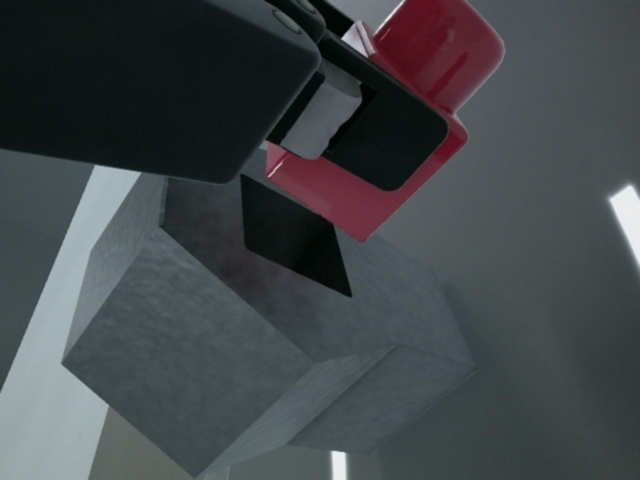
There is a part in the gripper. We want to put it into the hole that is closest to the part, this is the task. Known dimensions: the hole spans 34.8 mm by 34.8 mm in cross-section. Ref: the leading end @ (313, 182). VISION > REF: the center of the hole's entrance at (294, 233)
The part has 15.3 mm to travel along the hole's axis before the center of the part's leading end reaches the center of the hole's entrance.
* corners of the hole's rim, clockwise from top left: (239, 172), (332, 222), (353, 299), (244, 248)
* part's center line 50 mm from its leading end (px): (451, 33)
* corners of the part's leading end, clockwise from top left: (268, 124), (351, 185), (363, 245), (265, 177)
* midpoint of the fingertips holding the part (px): (398, 120)
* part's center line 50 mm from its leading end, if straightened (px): (444, 27)
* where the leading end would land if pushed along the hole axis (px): (280, 221)
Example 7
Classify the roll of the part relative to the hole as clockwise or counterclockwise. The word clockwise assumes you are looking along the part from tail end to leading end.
clockwise
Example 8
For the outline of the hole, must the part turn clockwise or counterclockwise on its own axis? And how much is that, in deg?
counterclockwise, 6.8°
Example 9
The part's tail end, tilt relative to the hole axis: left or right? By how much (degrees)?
right, 2.6°
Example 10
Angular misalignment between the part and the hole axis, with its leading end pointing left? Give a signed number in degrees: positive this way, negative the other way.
2.6
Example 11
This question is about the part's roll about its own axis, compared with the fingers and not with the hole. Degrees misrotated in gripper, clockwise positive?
+10.2°
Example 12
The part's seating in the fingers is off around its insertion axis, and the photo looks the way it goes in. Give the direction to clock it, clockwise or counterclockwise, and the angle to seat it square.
counterclockwise, 10.2°
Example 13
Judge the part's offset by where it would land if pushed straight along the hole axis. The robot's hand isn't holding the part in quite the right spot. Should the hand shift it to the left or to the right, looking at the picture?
It should shift it to the right.
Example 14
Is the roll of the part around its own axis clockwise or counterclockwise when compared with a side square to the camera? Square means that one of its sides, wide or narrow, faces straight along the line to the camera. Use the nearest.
counterclockwise
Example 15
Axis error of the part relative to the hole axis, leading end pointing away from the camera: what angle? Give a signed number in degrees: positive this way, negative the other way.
-1.3
